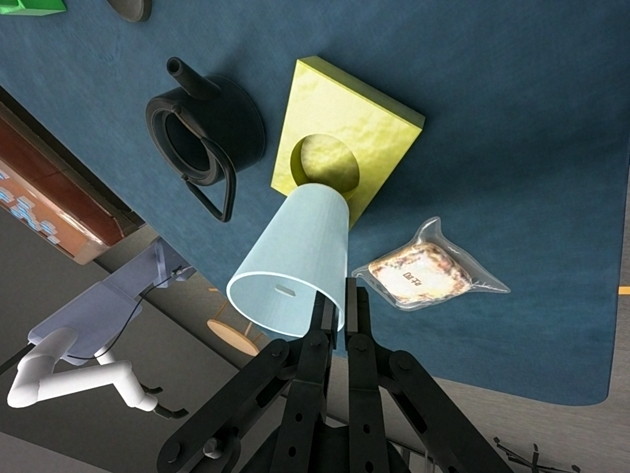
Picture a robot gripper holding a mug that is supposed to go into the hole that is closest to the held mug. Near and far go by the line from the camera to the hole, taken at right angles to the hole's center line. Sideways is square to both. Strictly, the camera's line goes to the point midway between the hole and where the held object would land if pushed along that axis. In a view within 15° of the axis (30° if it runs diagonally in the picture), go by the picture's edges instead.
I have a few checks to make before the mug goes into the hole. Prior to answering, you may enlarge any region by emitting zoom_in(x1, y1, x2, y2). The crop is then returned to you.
zoom_in(130, 80, 460, 410)
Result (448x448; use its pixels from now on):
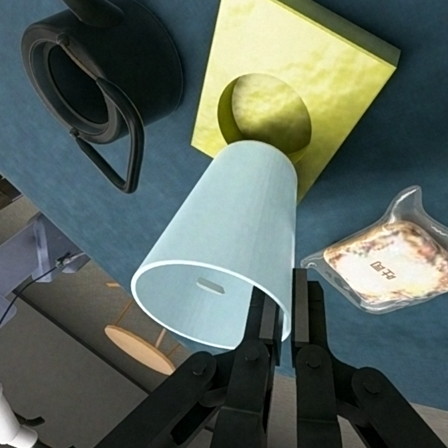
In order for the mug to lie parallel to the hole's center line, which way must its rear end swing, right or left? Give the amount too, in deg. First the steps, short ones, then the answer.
Leading end at (253, 179)
50 mm back along its center line: (237, 228)
If it were straight, that would be at (220, 225)
The difference has a component of 15.0 px right
At about 1.66 px/mm, that's 15.0 / 1.66 = 9.0 mm
Its rear end leans asin(9.0 / 50) = 10° that way, so its leading end points left
=> 10° left
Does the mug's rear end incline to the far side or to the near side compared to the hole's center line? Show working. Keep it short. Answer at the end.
Leading end at (253, 179)
50 mm back along its center line: (237, 228)
If it were straight, that would be at (220, 225)
The difference has a component of 6.0 px to the near side
At about 0.99 px/mm, that's 6.0 / 0.99 = 6.1 mm
Its rear end leans asin(6.1 / 50) = 7° that way, so its leading end points to the far side
=> near side
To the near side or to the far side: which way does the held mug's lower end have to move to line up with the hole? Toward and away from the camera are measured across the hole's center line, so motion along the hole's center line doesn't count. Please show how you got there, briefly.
Leading end at (253, 179), hole at (261, 126)
Gap along the axis ≈ 11.4 mm
Pushed straight in, it lands at (259, 170)
Its miss has a component of 35.4 px to the far side
Scale that way ≈ 1.14 px/mm
Offset = 35.4 / 1.14 = 31.1 mm
=> near side
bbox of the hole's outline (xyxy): [217, 72, 311, 169]
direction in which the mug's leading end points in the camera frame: [0.20, -0.67, 0.71]
